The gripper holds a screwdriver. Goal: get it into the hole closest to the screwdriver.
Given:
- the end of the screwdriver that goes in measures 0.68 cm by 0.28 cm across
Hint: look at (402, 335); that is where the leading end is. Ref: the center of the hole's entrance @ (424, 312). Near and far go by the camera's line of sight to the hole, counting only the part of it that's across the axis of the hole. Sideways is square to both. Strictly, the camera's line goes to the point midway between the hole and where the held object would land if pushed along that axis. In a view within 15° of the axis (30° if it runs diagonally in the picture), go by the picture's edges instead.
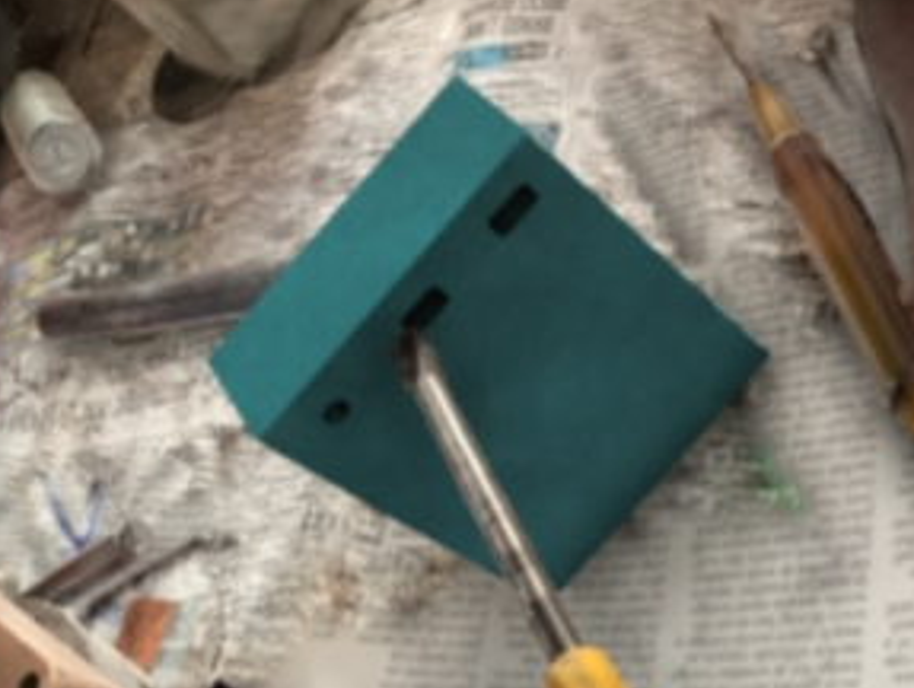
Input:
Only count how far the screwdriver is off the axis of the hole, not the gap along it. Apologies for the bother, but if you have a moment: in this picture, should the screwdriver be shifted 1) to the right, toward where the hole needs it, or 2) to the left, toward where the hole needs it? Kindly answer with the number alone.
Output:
1
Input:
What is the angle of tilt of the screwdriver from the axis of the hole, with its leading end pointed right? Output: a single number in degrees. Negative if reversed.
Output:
7
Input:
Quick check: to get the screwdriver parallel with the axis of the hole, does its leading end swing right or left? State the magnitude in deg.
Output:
Left, 7 degrees
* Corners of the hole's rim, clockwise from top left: (433, 283), (452, 298), (415, 341), (395, 326)
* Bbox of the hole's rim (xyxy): [395, 283, 452, 341]
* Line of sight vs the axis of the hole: 40 degrees
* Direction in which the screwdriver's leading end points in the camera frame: [-0.37, -0.43, 0.82]
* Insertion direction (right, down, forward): [-0.48, -0.36, 0.80]
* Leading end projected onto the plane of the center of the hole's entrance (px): (397, 329)
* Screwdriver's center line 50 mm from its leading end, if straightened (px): (562, 519)
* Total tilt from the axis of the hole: 7 degrees
